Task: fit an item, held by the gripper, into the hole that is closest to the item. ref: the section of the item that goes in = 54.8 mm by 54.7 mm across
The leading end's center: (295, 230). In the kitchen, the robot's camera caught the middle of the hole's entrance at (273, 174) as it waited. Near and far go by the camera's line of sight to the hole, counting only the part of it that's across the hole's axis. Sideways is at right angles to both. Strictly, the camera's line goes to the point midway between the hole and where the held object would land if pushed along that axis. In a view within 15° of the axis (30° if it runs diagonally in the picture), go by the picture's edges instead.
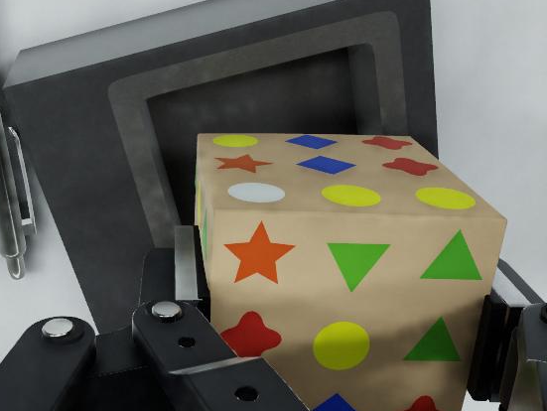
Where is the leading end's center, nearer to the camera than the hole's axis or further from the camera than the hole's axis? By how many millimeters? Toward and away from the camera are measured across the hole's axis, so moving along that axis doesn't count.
Further, 14.4 mm
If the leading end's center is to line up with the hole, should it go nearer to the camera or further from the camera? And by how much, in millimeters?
Nearer, 14.4 mm
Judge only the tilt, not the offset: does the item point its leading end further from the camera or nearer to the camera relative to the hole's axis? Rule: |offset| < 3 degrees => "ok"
Further
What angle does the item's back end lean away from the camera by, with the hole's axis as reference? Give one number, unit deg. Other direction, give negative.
-8.0
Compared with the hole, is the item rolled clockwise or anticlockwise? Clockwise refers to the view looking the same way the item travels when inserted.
Clockwise
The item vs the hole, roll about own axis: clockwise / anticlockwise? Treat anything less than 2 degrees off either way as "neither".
Clockwise
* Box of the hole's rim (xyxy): [136, 39, 393, 286]
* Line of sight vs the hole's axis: 28.7 degrees
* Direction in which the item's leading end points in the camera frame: [0.01, -0.40, 0.92]
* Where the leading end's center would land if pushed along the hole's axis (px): (290, 217)
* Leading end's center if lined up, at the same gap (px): (277, 186)
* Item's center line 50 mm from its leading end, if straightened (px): (343, 356)
